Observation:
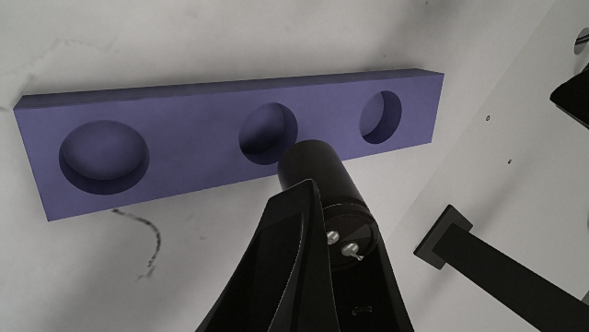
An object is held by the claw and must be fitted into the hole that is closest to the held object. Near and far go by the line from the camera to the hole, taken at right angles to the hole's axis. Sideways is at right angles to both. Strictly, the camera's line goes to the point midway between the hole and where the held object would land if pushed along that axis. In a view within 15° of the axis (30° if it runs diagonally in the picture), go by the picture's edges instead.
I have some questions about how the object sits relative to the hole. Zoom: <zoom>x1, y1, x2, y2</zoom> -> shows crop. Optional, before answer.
<zoom>200, 0, 490, 290</zoom>
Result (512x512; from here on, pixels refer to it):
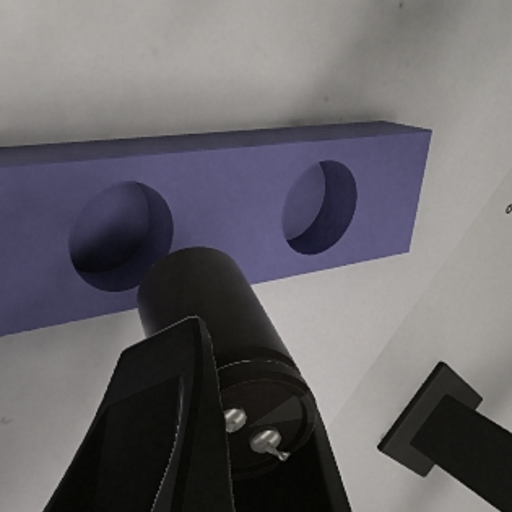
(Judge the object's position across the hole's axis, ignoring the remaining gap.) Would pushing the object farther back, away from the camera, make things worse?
Yes
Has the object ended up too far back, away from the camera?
Yes
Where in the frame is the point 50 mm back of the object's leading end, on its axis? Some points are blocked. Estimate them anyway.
(250, 435)
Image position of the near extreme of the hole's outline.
(80, 207)
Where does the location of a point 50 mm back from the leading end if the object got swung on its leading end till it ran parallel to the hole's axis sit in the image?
(322, 388)
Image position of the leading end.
(190, 292)
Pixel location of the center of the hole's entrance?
(123, 238)
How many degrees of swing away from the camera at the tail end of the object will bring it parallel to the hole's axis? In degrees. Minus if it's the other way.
+7
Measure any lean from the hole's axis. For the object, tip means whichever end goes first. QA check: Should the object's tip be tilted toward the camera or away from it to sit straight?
The tip should be tilted 7° toward the camera.
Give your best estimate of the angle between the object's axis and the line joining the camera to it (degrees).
36°
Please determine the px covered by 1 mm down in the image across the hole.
3.6
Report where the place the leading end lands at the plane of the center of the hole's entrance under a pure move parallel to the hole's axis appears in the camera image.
(143, 259)
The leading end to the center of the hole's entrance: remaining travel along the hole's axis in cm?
2.7 cm
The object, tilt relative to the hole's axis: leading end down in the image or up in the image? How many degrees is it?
up, 18°
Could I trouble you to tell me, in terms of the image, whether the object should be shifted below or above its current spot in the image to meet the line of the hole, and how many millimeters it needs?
Above, 1 mm
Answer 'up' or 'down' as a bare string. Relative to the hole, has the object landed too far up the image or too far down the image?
down
